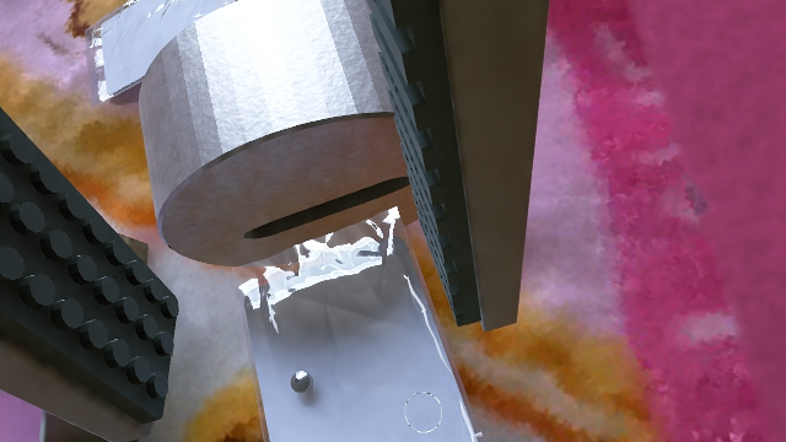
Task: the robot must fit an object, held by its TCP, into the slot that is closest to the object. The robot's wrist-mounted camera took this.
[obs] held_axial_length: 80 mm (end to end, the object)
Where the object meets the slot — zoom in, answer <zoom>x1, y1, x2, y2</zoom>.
<zoom>110, 22, 530, 442</zoom>
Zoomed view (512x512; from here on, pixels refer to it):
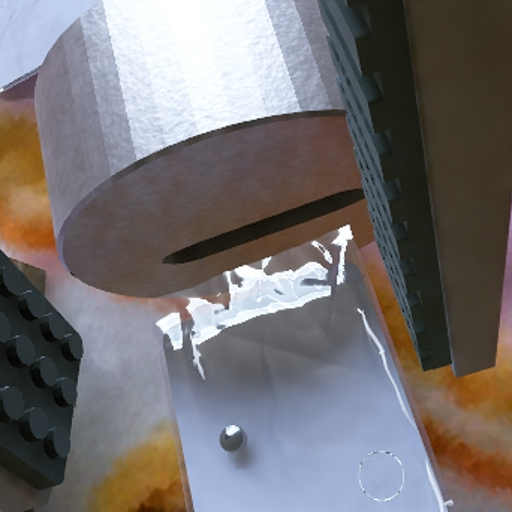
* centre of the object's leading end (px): [247, 262]
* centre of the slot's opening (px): [265, 227]
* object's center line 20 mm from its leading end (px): [276, 370]
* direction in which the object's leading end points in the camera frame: [-0.30, -0.86, 0.42]
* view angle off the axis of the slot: 67°
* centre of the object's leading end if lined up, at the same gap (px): [273, 254]
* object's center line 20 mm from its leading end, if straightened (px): [277, 373]
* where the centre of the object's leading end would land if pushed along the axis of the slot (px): [240, 235]
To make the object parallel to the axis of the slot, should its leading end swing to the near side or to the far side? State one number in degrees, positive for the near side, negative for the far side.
6
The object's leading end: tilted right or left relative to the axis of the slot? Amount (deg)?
0°
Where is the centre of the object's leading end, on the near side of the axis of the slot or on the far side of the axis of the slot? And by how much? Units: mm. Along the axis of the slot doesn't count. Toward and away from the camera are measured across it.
0.3 mm to the far side
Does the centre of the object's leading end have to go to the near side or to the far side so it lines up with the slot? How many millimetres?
0.3 mm to the near side
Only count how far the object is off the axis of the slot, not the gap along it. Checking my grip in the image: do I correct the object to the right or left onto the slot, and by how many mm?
Right, 4.7 mm
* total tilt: 6°
